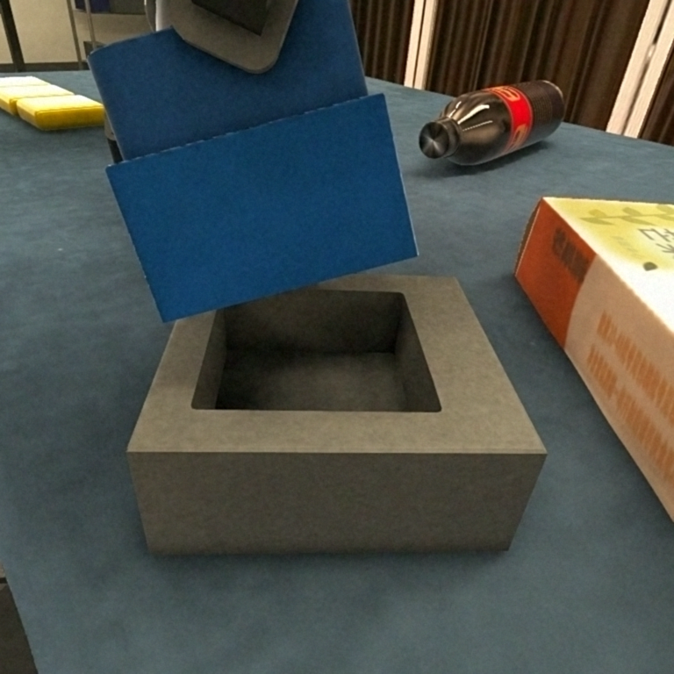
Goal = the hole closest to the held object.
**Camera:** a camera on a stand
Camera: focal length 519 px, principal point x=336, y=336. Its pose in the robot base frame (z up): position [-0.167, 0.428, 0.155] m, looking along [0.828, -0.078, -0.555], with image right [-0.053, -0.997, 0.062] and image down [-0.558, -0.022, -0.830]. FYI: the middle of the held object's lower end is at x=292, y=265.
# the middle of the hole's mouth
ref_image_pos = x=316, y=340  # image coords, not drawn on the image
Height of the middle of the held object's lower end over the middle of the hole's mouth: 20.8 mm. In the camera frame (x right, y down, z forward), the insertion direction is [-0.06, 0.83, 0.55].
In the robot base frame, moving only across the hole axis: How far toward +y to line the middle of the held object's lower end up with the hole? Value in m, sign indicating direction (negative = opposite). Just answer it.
-0.0079
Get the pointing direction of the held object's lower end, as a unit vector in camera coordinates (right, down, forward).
[0.25, 0.91, 0.32]
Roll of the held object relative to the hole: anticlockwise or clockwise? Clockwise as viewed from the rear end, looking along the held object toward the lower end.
anticlockwise
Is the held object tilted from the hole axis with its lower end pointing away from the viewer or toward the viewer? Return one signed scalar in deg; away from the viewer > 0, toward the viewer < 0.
-15.2
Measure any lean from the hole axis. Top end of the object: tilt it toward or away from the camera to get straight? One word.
toward
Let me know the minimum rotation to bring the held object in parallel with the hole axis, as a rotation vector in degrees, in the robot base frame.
[17, -15, 0]
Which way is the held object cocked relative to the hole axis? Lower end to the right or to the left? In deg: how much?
right, 17.1 deg
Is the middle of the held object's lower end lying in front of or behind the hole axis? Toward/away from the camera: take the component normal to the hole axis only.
behind
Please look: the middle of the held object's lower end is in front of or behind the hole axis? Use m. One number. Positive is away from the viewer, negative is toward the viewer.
0.0084
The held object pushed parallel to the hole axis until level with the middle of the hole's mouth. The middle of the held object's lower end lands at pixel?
x=291, y=324
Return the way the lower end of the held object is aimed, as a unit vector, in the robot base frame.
[-0.26, -0.29, -0.92]
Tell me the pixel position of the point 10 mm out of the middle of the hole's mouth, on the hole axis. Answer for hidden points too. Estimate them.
x=317, y=312
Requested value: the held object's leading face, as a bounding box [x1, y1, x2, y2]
[160, 225, 420, 324]
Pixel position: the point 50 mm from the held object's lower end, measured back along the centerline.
x=240, y=85
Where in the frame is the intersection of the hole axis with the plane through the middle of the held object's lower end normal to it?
x=319, y=279
